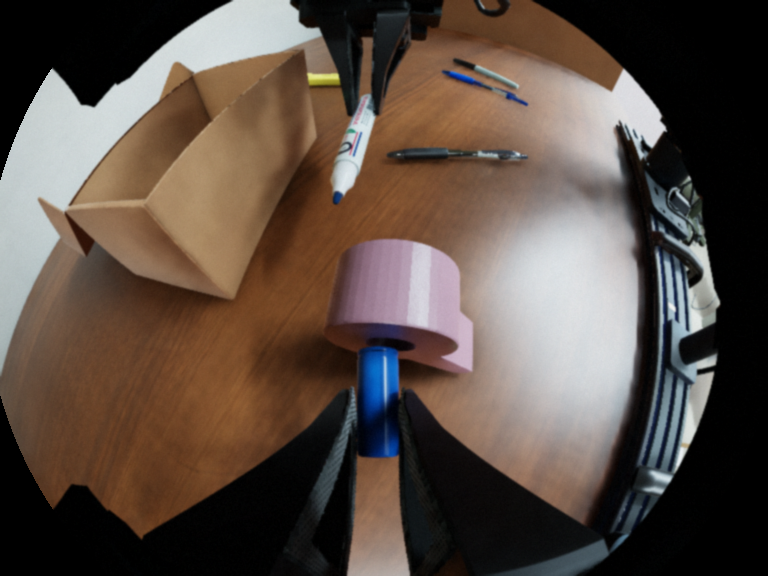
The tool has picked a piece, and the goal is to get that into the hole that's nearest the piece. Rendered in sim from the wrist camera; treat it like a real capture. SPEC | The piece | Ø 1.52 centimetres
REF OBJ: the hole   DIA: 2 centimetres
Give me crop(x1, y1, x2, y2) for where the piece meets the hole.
crop(290, 310, 490, 510)
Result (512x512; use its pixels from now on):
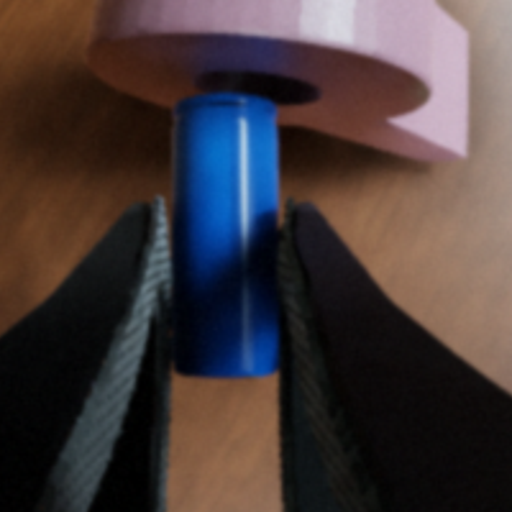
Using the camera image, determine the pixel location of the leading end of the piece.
x=224, y=108
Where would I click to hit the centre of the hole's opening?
x=256, y=89
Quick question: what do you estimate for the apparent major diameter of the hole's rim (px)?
133
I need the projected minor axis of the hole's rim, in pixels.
32
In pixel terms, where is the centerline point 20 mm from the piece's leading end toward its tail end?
x=225, y=246
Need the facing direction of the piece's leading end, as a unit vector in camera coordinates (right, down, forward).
[-0.01, -0.87, 0.50]
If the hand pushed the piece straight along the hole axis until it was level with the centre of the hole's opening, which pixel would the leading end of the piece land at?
x=227, y=82
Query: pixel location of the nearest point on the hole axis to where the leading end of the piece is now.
x=254, y=115
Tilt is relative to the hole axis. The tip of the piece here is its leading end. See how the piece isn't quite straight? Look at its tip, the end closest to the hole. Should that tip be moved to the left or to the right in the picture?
Right
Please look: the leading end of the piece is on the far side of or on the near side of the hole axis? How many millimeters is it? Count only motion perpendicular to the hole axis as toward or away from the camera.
2.5 mm to the near side
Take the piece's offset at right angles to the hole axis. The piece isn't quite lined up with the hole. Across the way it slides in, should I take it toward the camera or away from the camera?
away
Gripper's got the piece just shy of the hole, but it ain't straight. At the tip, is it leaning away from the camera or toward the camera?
Away
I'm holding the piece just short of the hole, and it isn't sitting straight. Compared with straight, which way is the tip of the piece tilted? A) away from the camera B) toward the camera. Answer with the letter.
A
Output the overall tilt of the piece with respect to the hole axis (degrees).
8
